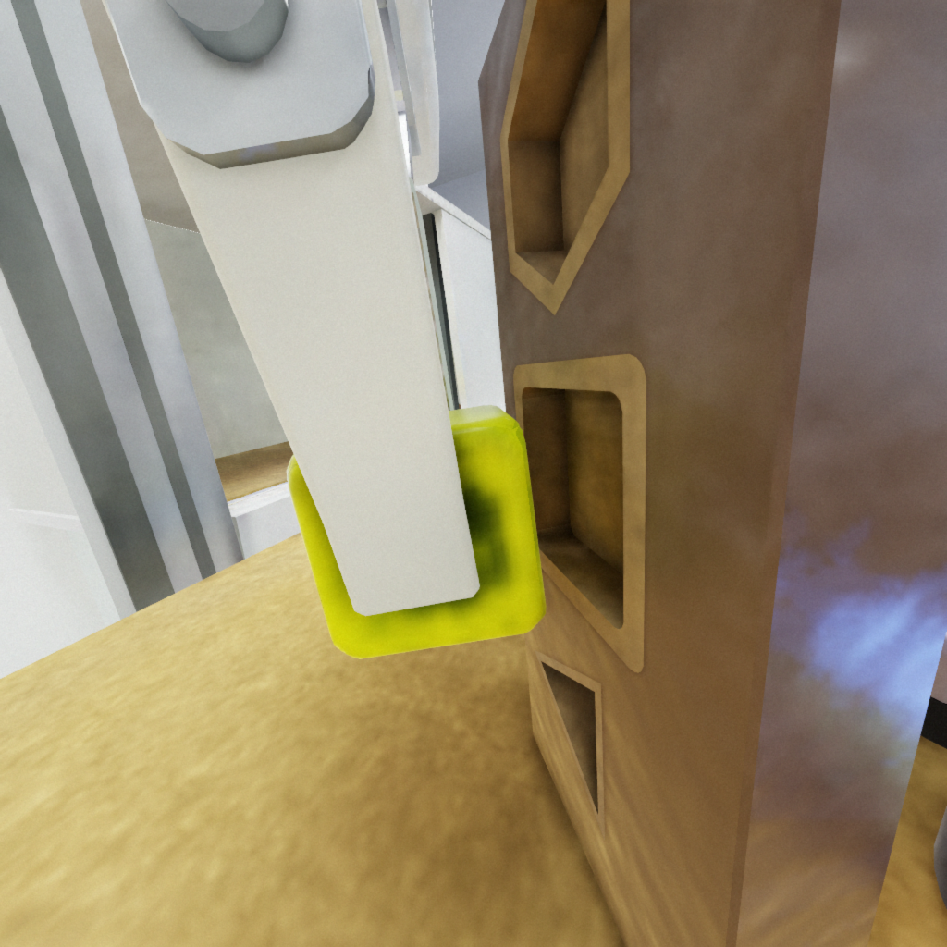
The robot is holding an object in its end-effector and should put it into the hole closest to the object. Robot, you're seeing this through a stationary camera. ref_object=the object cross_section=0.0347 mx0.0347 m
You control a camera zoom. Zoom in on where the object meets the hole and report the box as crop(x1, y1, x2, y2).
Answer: crop(270, 210, 760, 700)
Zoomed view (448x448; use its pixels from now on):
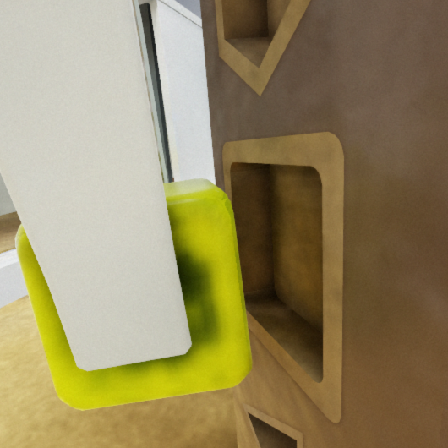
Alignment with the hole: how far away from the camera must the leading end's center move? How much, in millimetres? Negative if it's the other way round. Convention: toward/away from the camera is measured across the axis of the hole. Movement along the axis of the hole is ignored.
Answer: -0.3
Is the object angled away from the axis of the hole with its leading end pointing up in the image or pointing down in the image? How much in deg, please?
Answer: 2 degrees down
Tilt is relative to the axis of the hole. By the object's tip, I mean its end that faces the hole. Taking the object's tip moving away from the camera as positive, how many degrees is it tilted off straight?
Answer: -12°
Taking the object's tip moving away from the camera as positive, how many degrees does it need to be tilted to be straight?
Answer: 12°
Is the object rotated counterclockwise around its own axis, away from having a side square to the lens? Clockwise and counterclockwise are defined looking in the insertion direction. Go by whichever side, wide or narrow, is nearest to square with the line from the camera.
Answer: No
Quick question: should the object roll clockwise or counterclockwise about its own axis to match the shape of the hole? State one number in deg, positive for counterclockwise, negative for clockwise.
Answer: -1
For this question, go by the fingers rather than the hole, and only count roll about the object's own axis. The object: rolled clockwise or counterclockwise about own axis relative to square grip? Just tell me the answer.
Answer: Counterclockwise
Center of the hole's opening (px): [267, 255]
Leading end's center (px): [230, 264]
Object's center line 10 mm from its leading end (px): [182, 271]
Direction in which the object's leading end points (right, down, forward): [0.99, -0.16, -0.01]
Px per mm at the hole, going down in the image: 4.8
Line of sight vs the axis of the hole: 66 degrees
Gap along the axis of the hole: 8.5 mm
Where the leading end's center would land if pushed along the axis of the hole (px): [267, 257]
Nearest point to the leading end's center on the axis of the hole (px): [230, 262]
